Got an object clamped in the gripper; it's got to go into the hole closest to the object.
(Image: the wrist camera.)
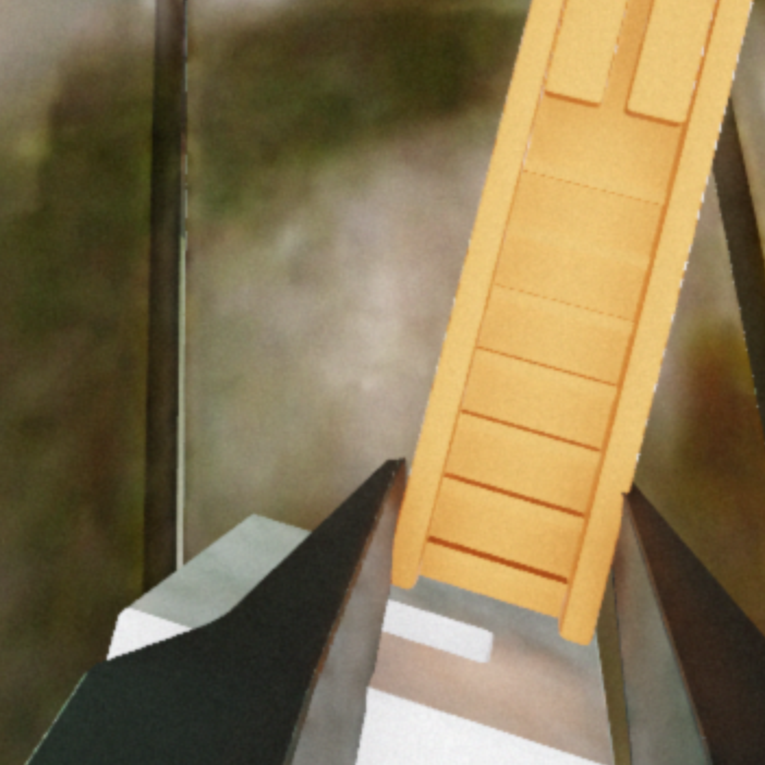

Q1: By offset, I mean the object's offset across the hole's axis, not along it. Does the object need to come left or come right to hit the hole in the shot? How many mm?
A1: Left, 8.4 mm
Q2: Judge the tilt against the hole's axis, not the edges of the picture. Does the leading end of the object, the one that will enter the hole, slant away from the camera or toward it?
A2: away
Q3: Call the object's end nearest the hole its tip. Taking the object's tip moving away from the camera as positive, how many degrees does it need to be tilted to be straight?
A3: -4°
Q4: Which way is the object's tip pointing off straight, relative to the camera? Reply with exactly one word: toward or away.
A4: away
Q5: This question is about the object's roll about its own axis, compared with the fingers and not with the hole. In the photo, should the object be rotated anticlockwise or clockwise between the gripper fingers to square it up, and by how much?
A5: It should be rotated 2° anticlockwise between the fingers.
